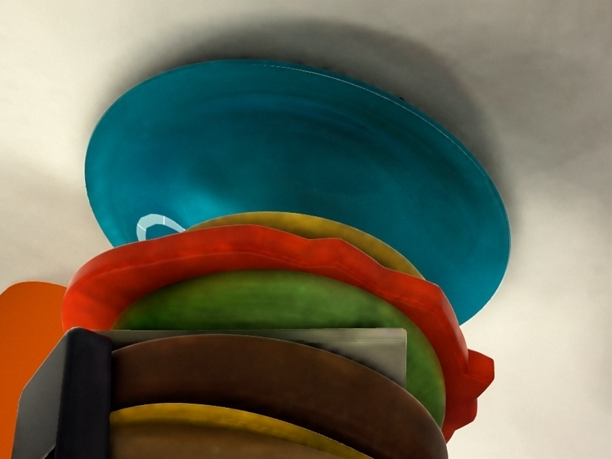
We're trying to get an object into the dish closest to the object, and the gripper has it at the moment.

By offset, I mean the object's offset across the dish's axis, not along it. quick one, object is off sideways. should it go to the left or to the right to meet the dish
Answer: to the left

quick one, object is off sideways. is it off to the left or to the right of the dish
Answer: to the right

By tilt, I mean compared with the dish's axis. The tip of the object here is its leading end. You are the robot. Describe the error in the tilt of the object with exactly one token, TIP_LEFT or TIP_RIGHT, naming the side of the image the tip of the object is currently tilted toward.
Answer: TIP_LEFT

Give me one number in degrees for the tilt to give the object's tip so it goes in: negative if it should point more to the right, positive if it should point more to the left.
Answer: -5°

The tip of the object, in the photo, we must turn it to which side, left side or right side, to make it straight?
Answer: right

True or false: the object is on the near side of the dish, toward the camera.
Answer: True

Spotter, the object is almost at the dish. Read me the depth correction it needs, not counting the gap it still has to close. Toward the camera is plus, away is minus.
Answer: -5.4 mm
